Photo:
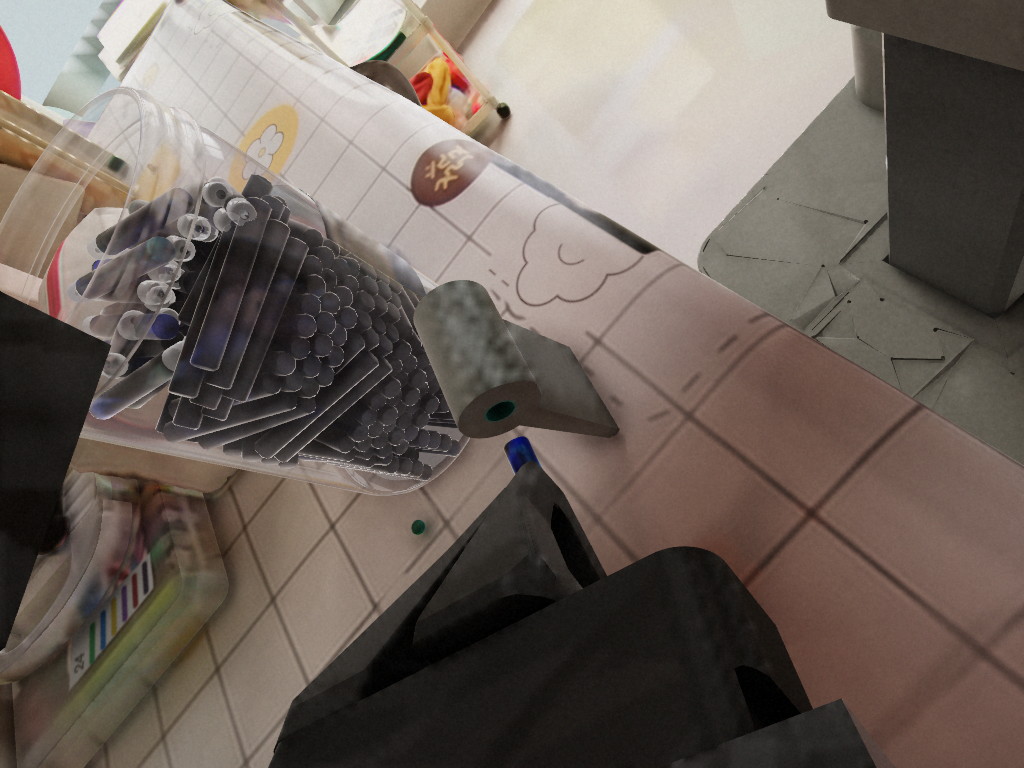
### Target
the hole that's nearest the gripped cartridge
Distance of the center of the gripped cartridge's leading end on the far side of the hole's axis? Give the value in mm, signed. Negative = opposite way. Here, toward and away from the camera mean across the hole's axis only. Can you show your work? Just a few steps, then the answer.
Leading end at (514, 442), hole at (500, 411)
Gap along the axis ≈ 12.1 mm
Pushed straight in, it lands at (498, 408)
Its miss has a component of 3.5 px toward the camera
Scale that way ≈ 1.78 px/mm
Offset = 3.5 / 1.78 = 2.0 mm
=> -2.0
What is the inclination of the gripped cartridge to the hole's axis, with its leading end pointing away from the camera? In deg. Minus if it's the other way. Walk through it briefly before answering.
If it were straight, the gripped cartridge would be seen about 63° from end-on
It's seen about 71° from end-on
Its back end leans 71 - 63 = 8° away from the camera, so its leading end points toward the camera
=> -8
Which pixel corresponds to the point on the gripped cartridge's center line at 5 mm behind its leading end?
(522, 457)
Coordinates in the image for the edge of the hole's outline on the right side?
(514, 404)
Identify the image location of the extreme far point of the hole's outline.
(503, 418)
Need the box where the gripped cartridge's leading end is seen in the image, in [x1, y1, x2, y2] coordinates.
[502, 435, 527, 448]
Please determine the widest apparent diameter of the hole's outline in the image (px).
31 px
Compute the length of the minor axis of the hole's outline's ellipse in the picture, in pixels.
16 px
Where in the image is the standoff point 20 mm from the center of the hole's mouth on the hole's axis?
(527, 468)
